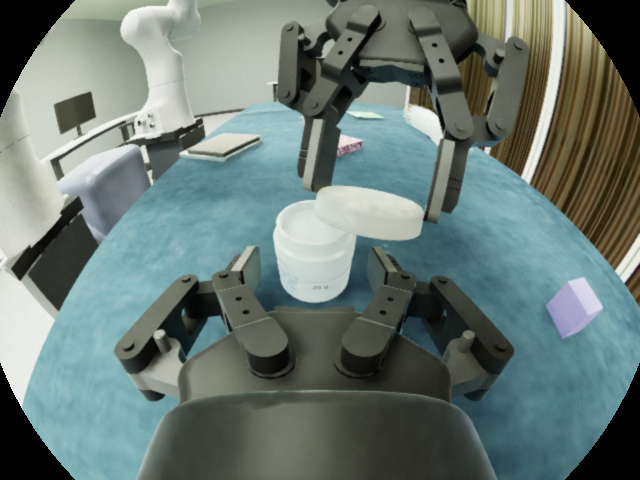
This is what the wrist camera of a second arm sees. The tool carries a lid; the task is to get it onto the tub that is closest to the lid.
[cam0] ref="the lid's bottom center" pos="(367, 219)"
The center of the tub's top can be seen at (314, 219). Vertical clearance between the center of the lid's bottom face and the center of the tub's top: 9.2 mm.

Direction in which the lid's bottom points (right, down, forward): [-0.12, 0.92, 0.37]
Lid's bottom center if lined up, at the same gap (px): (315, 205)
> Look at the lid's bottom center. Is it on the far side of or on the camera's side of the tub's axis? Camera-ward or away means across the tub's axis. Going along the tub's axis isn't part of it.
Camera's side
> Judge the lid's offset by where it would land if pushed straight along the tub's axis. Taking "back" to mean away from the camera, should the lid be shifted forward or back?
back
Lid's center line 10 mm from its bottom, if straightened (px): (370, 202)
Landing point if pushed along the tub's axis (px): (365, 233)
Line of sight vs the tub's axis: 55 degrees
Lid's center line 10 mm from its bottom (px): (371, 200)
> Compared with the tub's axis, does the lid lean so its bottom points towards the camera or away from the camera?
Towards
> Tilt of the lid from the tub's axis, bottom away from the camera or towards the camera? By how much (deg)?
Towards, 18 degrees
